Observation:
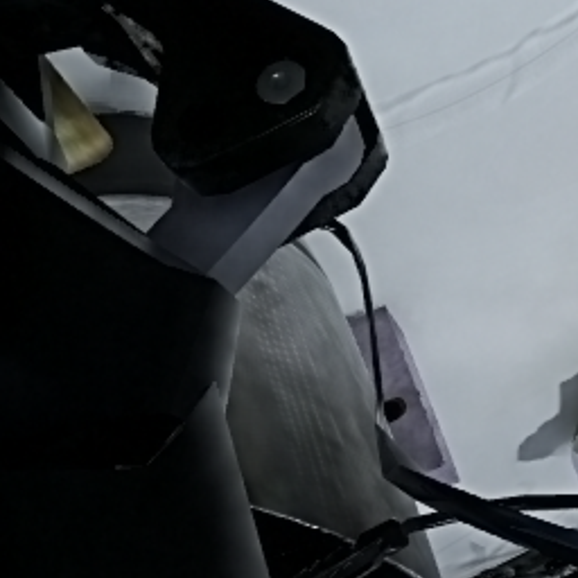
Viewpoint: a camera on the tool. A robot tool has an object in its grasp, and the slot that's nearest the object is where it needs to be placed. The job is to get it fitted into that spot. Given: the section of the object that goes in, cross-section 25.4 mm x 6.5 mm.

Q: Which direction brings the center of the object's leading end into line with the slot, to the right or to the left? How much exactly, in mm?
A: right, 19.4 mm
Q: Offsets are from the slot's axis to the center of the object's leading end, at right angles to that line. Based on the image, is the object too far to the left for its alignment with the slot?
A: Yes
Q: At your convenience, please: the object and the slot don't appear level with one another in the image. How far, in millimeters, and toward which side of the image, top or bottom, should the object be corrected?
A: Toward the bottom, 11.5 mm
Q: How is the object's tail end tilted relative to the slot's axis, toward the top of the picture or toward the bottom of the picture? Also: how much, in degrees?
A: down, 4°
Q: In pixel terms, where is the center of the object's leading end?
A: (73, 163)
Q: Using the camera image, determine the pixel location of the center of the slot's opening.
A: (368, 420)
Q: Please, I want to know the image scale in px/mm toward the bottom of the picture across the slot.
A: 2.1
